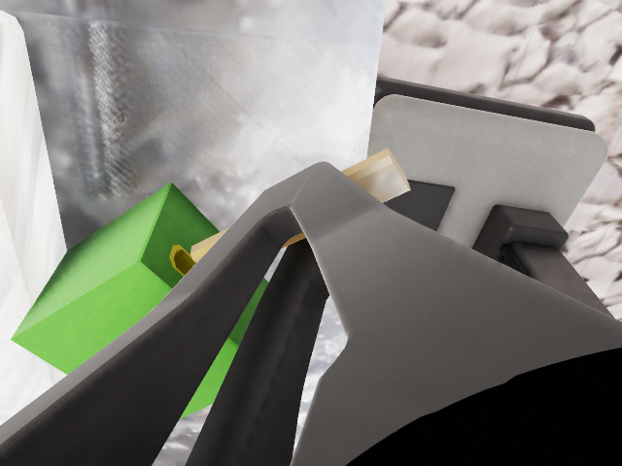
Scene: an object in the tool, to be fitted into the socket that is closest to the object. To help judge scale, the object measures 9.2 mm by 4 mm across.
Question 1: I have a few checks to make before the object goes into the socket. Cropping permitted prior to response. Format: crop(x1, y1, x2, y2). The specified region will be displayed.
crop(150, 220, 250, 320)
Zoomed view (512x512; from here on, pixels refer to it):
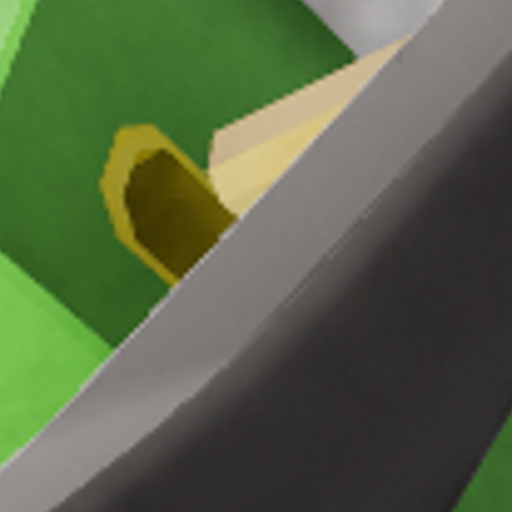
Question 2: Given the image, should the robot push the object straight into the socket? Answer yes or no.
No. Tilt the object's tail end 4 degrees up in the image and 5 degrees away from the camera, pivoting on its leading end. Turn it 9 degrees clockwise, as seen from its tail end. Then guide it straight in.
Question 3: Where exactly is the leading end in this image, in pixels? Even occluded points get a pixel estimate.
[289, 213]
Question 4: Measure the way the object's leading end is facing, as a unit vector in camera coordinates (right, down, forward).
[-0.85, 0.39, 0.36]
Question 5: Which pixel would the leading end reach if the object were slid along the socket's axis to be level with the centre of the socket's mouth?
[223, 251]
